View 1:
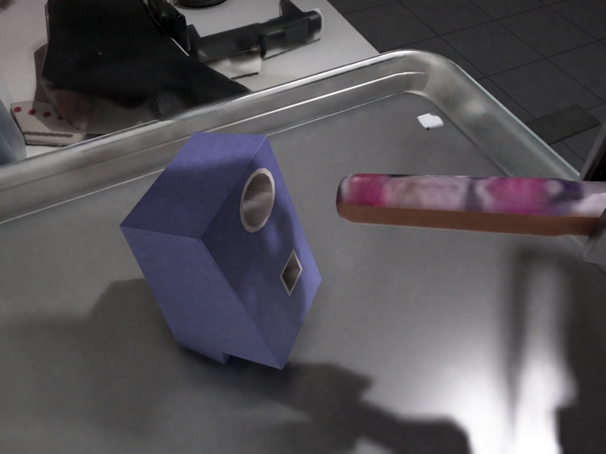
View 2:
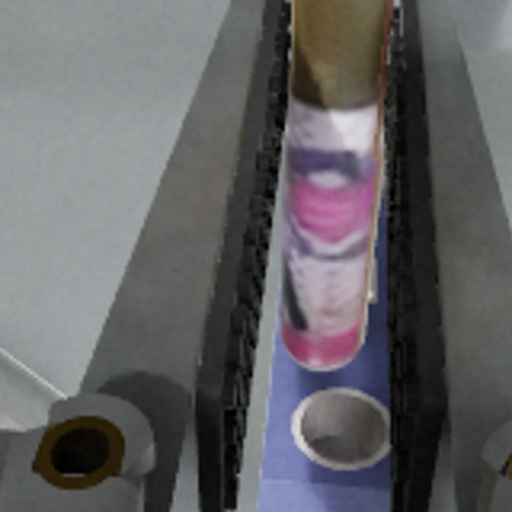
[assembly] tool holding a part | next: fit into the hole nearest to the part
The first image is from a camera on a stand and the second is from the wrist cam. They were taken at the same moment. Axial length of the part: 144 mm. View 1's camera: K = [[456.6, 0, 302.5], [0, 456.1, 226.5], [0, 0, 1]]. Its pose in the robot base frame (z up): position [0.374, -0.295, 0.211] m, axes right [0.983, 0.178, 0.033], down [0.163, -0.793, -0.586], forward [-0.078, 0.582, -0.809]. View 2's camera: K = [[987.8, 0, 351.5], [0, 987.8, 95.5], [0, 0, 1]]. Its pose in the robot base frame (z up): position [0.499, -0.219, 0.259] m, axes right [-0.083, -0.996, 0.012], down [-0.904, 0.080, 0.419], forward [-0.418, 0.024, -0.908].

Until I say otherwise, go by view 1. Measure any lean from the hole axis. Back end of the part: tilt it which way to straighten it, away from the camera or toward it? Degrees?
Toward the camera, 1.6°

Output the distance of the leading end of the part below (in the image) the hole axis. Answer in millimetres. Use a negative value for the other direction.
-3.7

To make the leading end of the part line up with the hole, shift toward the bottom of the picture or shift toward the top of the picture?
Down

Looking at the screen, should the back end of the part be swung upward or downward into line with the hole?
downward

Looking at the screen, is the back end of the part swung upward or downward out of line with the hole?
upward

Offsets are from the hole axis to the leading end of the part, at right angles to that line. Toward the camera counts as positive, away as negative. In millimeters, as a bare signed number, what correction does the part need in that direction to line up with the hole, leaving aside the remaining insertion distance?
6.8

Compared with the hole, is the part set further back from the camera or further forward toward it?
Further back
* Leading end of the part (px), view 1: [342, 197]
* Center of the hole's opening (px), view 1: [258, 200]
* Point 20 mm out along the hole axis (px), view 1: [315, 206]
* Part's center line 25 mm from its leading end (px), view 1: [425, 201]
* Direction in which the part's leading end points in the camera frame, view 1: [-0.91, -0.07, 0.41]
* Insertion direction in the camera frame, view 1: [-0.89, -0.12, 0.43]
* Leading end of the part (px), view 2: [321, 346]
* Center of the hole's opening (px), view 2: [343, 427]
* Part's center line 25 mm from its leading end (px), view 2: [326, 269]
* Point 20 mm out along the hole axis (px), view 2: [354, 377]
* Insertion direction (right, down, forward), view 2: [-0.11, 0.73, 0.67]
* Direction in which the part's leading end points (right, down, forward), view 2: [-0.06, 0.73, 0.68]
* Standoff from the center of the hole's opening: 25.7 mm
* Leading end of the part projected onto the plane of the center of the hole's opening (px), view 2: [310, 413]
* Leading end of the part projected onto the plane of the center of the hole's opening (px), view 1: [270, 190]

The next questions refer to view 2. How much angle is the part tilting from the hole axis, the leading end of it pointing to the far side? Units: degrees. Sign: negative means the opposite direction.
1.2

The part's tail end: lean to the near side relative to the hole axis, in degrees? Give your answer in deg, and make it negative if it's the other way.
1.2

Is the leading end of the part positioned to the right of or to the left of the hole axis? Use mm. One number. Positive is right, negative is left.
-7.5

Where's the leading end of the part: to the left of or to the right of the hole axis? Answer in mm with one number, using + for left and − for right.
7.5
